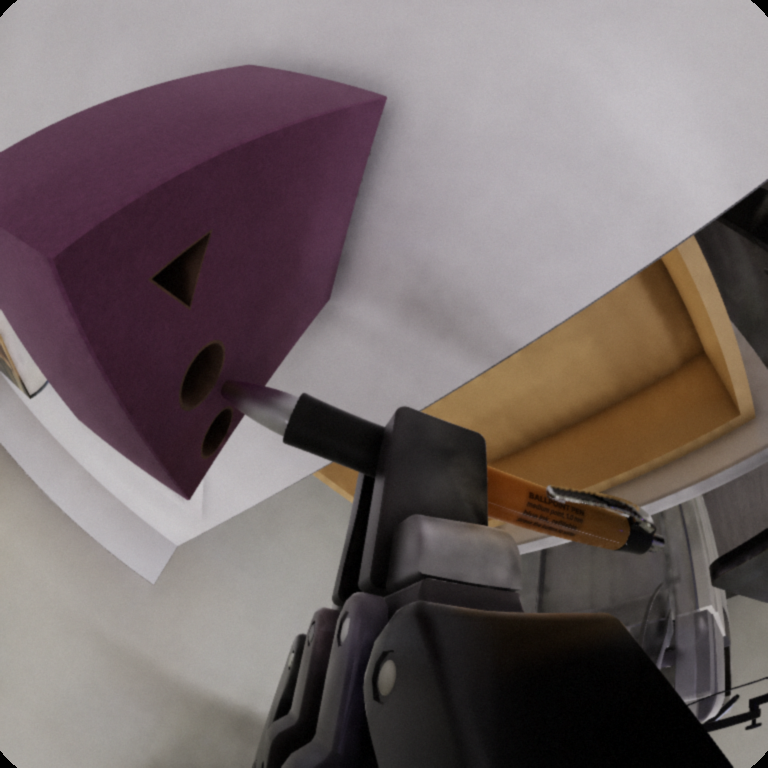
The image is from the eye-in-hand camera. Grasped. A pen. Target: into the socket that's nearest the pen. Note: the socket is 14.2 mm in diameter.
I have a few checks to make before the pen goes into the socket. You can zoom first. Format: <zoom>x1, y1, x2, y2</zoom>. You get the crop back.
<zoom>130, 210, 460, 540</zoom>
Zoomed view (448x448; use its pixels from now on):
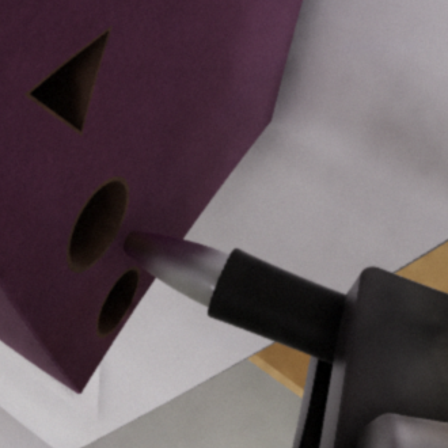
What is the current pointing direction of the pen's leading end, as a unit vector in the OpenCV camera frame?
[-0.92, -0.38, -0.11]
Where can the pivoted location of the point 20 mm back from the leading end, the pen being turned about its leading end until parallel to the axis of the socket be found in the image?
(233, 297)
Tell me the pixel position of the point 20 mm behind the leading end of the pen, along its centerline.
(238, 288)
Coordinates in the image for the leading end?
(127, 240)
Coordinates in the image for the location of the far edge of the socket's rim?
(115, 234)
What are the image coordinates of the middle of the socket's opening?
(99, 225)
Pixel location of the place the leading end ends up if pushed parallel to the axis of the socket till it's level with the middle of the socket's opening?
(118, 235)
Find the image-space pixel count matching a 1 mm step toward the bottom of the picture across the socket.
6.8
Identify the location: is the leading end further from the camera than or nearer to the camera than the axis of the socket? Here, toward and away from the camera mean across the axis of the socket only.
further
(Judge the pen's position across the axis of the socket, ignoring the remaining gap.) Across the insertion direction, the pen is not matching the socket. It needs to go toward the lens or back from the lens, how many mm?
Toward the lens, 8.9 mm.
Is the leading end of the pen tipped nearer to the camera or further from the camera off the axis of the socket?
nearer
